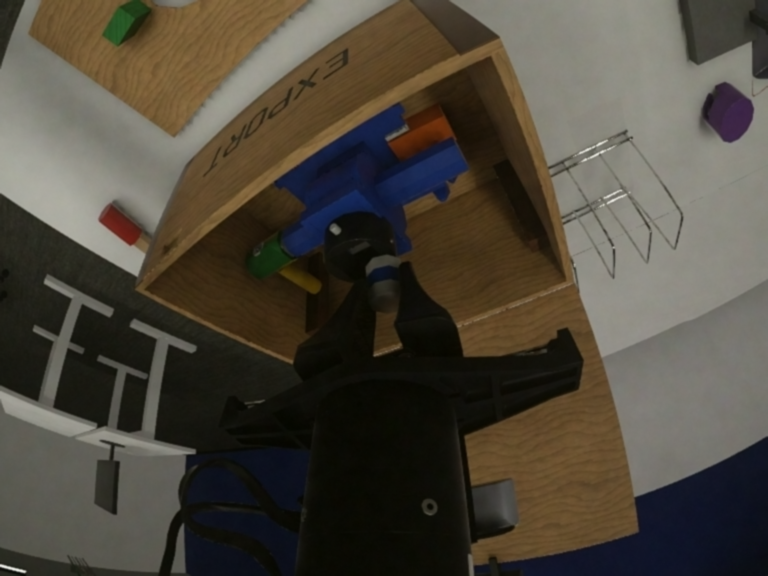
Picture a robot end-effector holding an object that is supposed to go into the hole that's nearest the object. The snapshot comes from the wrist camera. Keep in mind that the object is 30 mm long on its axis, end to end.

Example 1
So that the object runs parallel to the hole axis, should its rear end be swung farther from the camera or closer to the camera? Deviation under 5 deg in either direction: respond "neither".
neither

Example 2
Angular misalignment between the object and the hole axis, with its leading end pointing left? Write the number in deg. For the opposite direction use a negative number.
0

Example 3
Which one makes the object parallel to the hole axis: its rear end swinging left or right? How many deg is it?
0 deg

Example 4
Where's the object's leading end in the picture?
(384, 264)

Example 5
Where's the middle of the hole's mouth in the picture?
(360, 263)

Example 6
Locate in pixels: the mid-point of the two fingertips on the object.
(387, 286)

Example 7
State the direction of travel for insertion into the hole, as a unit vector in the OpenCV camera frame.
[-0.09, -0.83, 0.56]

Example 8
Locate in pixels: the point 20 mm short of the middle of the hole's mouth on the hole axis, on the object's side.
(362, 289)

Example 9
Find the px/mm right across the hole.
1.6

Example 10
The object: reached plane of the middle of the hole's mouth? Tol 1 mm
yes

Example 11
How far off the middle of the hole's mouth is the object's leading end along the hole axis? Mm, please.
0.7 mm

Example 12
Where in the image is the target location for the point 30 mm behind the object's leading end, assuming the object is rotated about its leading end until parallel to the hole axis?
(388, 305)

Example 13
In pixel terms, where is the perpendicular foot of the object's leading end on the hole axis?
(360, 263)

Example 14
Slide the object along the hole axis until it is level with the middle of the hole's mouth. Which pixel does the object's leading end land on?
(384, 263)
